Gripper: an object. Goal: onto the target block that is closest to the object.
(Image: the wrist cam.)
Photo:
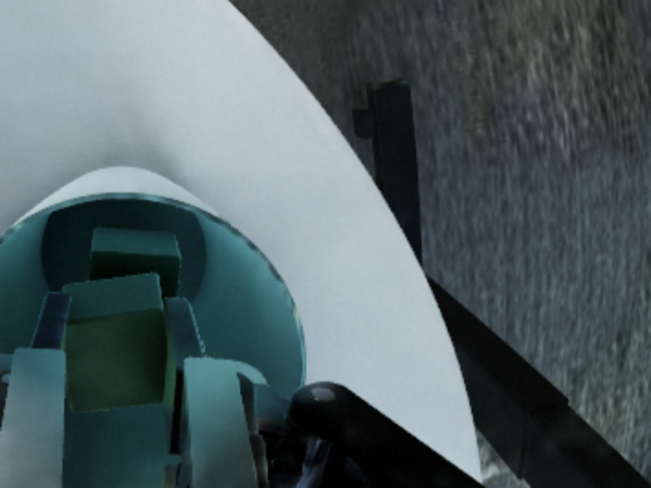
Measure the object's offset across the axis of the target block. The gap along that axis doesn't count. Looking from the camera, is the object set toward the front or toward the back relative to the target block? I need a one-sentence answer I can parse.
It is set toward the back.
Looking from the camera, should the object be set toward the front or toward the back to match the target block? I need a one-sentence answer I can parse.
It should be set toward the front.
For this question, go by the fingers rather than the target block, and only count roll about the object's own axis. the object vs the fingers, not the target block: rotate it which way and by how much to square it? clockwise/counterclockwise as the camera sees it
clockwise, 12°
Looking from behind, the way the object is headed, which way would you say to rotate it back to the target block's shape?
Clockwise.
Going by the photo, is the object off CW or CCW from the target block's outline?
It's off 13° CCW.
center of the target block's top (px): (132, 296)
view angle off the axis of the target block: 22°
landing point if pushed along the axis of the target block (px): (116, 305)
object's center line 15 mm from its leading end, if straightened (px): (116, 344)
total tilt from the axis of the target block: 1°
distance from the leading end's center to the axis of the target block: 5 mm
